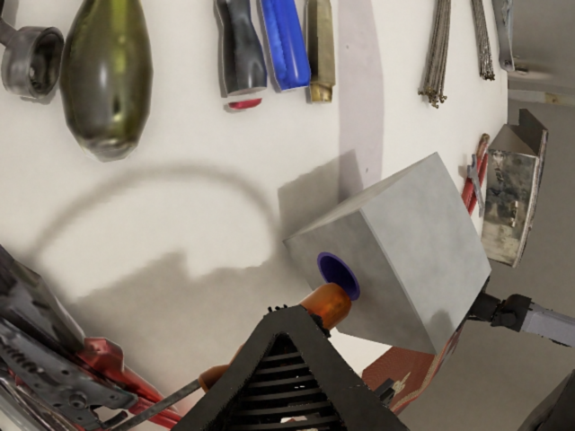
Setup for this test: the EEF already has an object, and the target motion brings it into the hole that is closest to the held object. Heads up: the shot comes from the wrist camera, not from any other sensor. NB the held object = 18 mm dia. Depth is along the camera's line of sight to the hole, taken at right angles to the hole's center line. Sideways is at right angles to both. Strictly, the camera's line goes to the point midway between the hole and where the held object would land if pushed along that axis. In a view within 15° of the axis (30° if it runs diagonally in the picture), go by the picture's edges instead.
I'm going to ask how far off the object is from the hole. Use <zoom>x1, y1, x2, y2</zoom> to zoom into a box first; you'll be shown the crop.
<zoom>300, 240, 400, 340</zoom>
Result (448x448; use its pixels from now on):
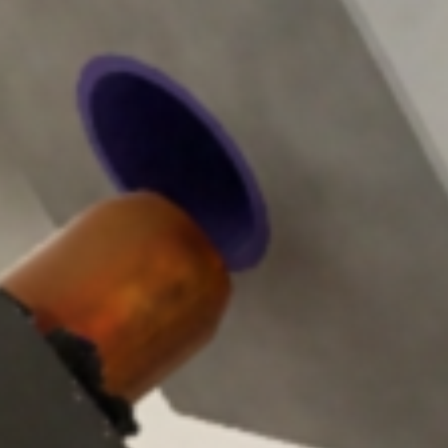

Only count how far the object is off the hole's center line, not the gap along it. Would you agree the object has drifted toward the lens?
Yes

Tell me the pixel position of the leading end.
(179, 250)

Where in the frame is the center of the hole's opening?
(168, 166)

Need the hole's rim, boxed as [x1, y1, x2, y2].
[89, 70, 254, 256]

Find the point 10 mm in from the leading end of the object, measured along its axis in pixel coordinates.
(101, 313)

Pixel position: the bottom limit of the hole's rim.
(243, 255)

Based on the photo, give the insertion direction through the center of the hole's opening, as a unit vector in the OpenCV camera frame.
[0.78, -0.47, 0.42]

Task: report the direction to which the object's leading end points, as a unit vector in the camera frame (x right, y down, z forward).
[0.78, -0.48, 0.40]

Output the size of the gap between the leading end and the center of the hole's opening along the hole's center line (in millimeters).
6.3 mm

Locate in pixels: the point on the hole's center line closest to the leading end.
(123, 202)

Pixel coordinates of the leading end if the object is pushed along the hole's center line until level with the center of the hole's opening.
(224, 212)
